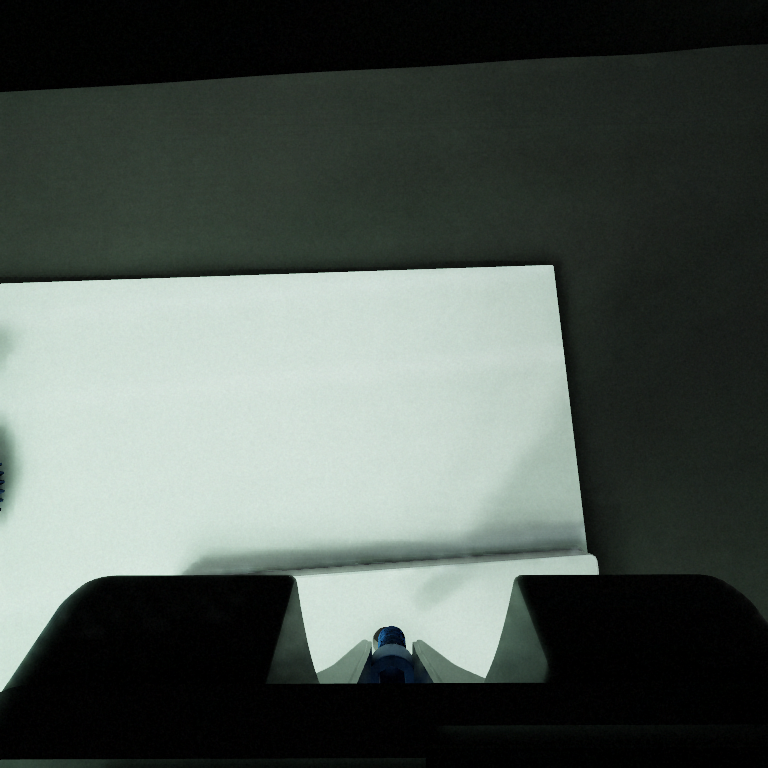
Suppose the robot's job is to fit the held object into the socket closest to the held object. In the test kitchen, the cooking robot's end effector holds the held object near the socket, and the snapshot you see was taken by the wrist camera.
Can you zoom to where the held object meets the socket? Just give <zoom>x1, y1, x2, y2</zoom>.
<zoom>330, 580, 460, 710</zoom>
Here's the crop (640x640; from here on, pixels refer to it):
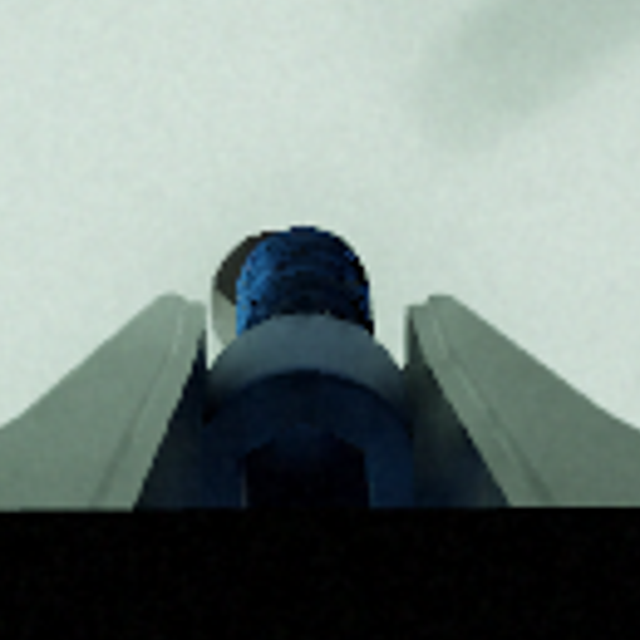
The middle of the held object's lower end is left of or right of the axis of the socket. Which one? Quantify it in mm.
right, 0.5 mm
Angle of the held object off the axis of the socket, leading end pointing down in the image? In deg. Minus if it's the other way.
-5
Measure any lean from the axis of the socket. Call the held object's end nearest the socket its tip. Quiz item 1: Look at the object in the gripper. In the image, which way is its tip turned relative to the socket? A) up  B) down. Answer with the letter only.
A
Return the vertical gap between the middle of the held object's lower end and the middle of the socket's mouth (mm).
15.6 mm
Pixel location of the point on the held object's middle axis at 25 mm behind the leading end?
(302, 466)
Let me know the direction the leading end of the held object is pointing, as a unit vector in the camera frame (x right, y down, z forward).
[0.02, 0.09, 1.00]
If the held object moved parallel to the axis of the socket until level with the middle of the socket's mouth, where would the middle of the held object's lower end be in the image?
(285, 227)
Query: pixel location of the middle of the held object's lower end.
(303, 290)
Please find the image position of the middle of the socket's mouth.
(278, 301)
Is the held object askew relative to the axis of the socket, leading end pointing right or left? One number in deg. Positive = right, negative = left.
+5
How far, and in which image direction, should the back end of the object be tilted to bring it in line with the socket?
5° to the right
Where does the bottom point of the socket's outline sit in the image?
(278, 373)
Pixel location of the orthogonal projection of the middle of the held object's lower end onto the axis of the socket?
(295, 371)
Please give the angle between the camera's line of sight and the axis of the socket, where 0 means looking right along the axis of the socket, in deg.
15 deg
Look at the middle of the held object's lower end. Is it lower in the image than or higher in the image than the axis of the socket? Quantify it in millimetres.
higher, 4.7 mm
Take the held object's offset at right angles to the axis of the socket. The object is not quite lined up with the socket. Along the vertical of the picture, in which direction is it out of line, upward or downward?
Upward
